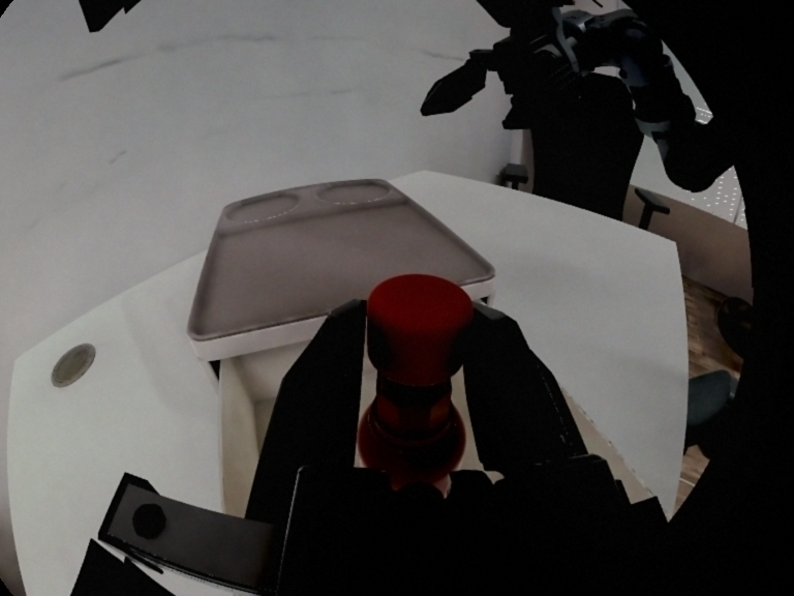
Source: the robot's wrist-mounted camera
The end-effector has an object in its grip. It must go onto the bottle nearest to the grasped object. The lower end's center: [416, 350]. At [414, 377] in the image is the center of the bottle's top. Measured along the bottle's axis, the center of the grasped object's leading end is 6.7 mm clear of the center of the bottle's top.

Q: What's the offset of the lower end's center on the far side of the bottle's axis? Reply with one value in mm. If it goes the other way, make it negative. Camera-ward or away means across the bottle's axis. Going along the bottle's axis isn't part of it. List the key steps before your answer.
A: Lower end at [416, 350], bottle at [414, 377]
Gap along the axis ≈ 6.7 mm
Pushed straight on, it lands at [415, 365]
Its miss has a component of 12.3 px farther from the camera
Scale that way ≈ 2.28 px/mm
Offset = 12.3 / 2.28 = 5.4 mm
Final answer: 5.4
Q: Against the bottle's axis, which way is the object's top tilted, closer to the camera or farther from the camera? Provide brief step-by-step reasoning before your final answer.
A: Lower end at [416, 350]
20 mm back along its center line: [421, 297]
If it were straight, that would be at [417, 298]
The difference has a component of 1.8 px farther from the camera
At about 2.06 px/mm, that's 1.8 / 2.06 = 0.9 mm
Its top leans asin(0.9 / 20) = 3° that way, so its lower end points closer to the camera
Final answer: Farther
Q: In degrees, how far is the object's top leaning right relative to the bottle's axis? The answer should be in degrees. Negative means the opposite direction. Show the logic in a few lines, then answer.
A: Lower end at [416, 350]
20 mm back along its center line: [421, 297]
If it were straight, that would be at [417, 298]
The difference has a component of 3.6 px right
At about 3.59 px/mm, that's 3.6 / 3.59 = 1.0 mm
Its top leans asin(1.0 / 20) = 3° that way, so its lower end points left
Final answer: 3
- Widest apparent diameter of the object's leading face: 97 px
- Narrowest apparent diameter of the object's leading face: 64 px
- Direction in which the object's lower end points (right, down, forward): [-0.04, 0.84, 0.54]
